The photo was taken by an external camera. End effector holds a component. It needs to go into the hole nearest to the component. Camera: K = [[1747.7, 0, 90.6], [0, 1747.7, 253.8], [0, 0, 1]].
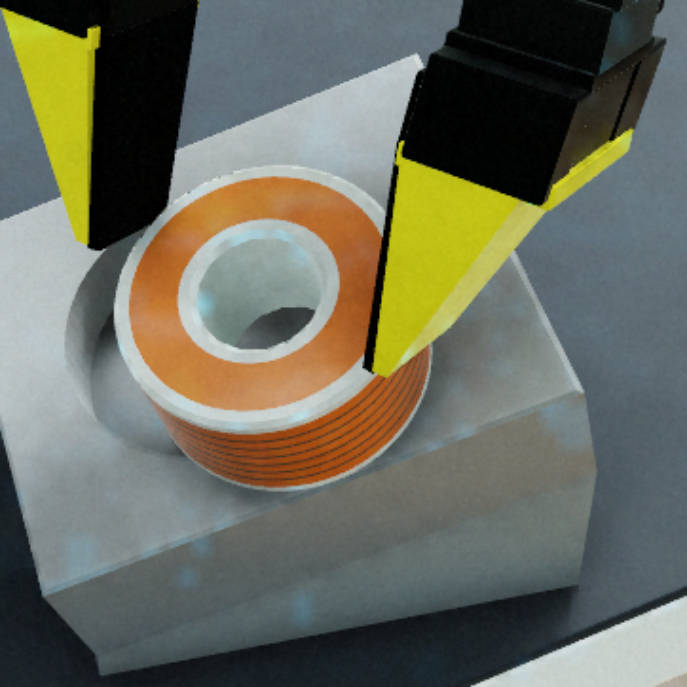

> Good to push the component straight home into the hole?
Not yet. Move the component 9.5 mm left and 14.7 mm to the far side. Then push it straight in.
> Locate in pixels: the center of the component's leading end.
(290, 362)
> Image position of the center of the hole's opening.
(204, 321)
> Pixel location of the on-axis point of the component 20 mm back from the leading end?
(262, 300)
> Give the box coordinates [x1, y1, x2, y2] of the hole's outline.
[64, 197, 350, 456]
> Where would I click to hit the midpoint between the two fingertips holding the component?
(242, 330)
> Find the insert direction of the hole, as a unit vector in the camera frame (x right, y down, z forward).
[0.30, 0.51, 0.81]
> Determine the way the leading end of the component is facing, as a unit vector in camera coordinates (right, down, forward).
[0.30, 0.50, 0.81]
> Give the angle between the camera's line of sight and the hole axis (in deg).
32.5°
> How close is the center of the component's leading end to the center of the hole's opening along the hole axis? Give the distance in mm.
1.7 mm
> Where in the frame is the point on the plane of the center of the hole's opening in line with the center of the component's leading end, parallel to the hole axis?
(292, 367)
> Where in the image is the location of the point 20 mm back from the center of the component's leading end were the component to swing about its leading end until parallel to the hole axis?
(262, 299)
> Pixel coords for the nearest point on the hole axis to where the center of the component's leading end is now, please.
(202, 316)
